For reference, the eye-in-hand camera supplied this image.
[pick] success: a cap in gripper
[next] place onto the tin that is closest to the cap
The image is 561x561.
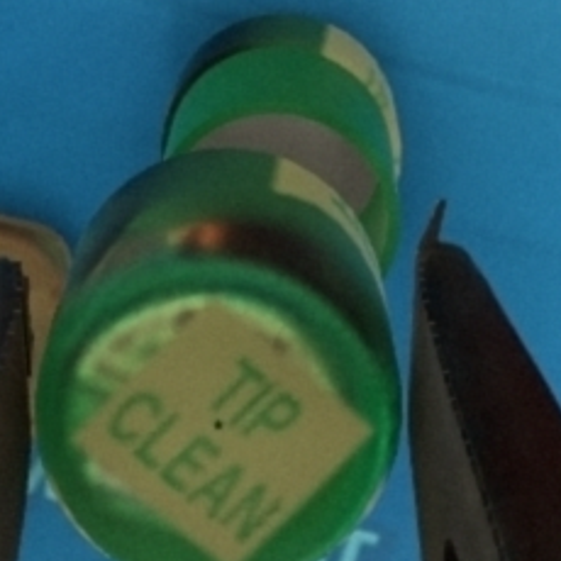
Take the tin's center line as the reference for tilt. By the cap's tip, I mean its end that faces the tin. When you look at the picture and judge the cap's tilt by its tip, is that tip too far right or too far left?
The tip is too far left.
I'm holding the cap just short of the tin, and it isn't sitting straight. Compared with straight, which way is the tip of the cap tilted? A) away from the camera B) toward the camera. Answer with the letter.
A
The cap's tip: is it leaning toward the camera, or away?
away
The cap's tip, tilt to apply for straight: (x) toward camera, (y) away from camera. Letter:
x
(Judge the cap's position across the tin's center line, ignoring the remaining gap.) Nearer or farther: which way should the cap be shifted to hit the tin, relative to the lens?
Nearer
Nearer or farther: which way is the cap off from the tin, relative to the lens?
Farther
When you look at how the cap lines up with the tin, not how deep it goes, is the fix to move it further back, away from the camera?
No
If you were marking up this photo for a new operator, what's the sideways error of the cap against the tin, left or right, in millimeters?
Left, 4.2 mm
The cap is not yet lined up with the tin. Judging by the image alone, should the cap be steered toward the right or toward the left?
Toward the right
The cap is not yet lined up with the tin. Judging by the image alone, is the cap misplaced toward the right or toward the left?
Toward the left
